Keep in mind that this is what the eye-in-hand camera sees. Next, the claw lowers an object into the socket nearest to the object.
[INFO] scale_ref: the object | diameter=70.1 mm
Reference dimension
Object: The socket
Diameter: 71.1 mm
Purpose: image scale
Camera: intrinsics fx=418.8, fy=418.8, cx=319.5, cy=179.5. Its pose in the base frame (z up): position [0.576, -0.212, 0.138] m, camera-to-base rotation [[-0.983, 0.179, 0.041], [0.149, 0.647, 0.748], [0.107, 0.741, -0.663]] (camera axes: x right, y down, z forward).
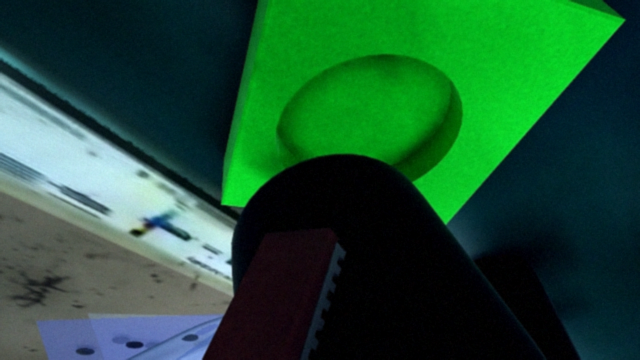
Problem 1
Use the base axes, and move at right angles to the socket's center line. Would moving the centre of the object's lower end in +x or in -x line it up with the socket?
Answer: -x
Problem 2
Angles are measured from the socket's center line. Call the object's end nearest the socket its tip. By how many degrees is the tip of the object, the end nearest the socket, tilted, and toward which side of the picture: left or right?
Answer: 10° to the left
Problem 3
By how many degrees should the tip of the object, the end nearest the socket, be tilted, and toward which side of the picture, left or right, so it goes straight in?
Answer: 10° to the right
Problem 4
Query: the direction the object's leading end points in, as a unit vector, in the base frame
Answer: [0.16, 0.23, -0.96]
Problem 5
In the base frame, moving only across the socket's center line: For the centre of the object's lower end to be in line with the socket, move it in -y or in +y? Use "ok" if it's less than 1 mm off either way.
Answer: -y
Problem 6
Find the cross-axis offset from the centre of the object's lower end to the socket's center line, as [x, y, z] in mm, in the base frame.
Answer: [-21.5, -14.7, 0.0]
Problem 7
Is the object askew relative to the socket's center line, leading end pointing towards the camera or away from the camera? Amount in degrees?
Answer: away, 13°
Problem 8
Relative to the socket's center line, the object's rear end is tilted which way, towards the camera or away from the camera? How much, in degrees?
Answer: towards, 13°
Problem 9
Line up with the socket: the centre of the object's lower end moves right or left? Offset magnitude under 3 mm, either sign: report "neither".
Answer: right
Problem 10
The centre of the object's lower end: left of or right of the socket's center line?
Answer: left
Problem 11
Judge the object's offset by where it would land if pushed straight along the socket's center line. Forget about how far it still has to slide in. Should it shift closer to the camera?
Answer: Yes
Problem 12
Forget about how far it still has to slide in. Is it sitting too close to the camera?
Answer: No
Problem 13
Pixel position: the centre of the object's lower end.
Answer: [328, 232]
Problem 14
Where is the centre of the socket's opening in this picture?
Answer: [369, 137]
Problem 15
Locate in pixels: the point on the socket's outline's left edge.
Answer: [278, 156]
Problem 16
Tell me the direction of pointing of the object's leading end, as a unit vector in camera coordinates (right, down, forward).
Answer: [-0.23, -0.53, 0.81]
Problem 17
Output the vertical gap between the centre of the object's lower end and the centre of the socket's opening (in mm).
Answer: 29.8 mm
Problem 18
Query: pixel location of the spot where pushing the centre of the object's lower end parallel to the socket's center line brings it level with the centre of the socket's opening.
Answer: [319, 172]
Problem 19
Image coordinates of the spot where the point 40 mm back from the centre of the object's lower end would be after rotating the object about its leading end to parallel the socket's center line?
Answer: [344, 342]
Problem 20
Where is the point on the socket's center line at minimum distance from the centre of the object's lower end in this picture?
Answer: [385, 197]
